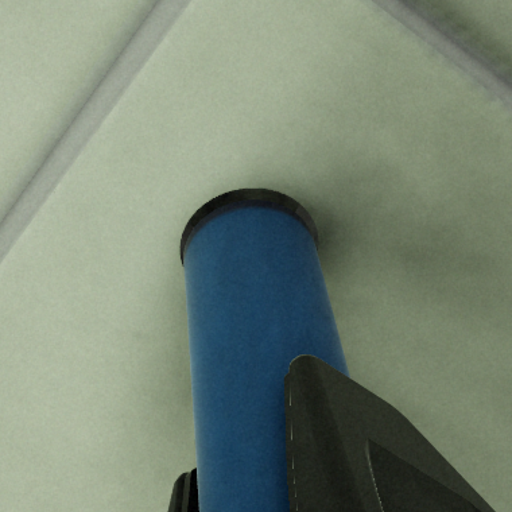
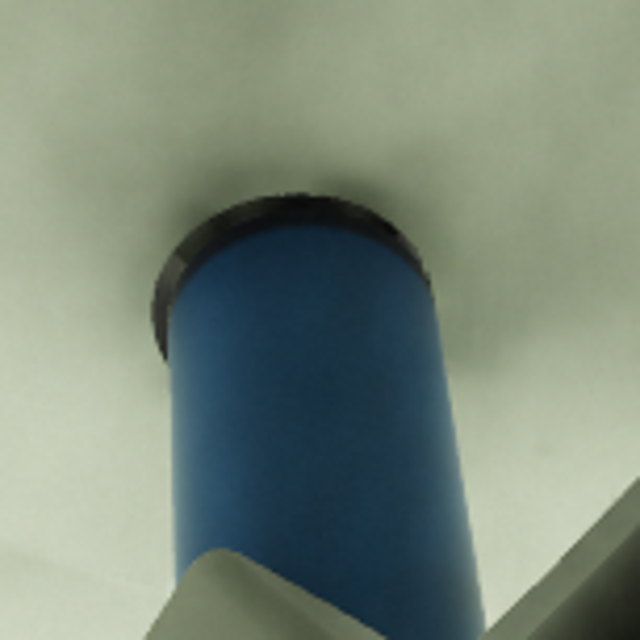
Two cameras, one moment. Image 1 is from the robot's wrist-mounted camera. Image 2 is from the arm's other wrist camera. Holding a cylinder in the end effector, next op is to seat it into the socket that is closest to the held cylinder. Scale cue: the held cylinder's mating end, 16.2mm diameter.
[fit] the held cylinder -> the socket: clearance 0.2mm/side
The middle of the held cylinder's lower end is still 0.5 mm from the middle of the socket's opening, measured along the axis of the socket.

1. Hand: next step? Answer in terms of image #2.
Shift the cylinder 1 mm left. Then push it straight in.
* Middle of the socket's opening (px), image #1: [249, 248]
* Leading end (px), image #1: [249, 254]
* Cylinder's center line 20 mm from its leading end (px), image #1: [267, 361]
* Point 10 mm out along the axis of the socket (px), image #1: [257, 298]
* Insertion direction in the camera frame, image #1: [-0.09, -0.59, 0.81]
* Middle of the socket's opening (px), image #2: [292, 313]
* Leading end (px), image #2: [301, 317]
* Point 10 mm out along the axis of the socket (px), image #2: [301, 414]
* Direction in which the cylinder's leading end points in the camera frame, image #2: [-0.01, -0.58, 0.81]
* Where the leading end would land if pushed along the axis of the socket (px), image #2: [301, 312]
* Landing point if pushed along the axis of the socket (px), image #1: [248, 252]
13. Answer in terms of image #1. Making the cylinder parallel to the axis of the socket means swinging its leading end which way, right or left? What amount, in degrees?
0°
